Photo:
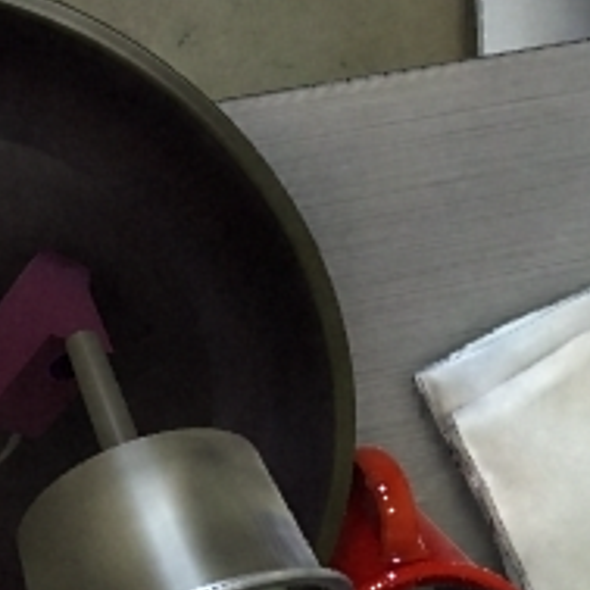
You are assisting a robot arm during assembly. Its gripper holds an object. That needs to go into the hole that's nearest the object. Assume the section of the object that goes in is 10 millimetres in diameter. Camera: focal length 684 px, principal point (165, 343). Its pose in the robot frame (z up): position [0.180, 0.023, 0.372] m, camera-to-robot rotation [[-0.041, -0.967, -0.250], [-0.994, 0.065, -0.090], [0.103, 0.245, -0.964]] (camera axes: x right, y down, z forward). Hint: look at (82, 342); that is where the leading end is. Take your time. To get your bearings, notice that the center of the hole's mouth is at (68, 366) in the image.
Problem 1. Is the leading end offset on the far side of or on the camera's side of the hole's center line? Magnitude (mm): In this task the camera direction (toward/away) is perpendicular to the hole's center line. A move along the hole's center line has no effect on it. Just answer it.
8.9 mm to the camera's side

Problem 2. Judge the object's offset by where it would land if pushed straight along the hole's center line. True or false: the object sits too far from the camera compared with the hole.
False

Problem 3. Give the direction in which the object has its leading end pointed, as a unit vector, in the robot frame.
[0.54, 0.23, -0.81]

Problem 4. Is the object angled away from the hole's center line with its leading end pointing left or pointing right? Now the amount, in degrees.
0.1° left

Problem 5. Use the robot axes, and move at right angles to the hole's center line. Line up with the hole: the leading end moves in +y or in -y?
+y

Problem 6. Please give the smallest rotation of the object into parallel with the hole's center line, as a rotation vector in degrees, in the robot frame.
[0, 0, 0]

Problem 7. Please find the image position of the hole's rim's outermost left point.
(49, 373)

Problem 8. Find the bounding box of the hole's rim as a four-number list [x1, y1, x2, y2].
[48, 353, 87, 380]

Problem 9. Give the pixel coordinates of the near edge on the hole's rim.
(63, 354)

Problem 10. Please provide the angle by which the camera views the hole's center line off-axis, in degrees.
49.4

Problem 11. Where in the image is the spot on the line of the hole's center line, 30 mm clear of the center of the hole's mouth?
(95, 446)

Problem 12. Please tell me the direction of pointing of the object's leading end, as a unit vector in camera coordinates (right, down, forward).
[-0.34, -0.70, 0.63]

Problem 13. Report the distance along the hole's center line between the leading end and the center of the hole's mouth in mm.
0.6 mm

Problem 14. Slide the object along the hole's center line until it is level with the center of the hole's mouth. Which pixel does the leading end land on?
(82, 341)
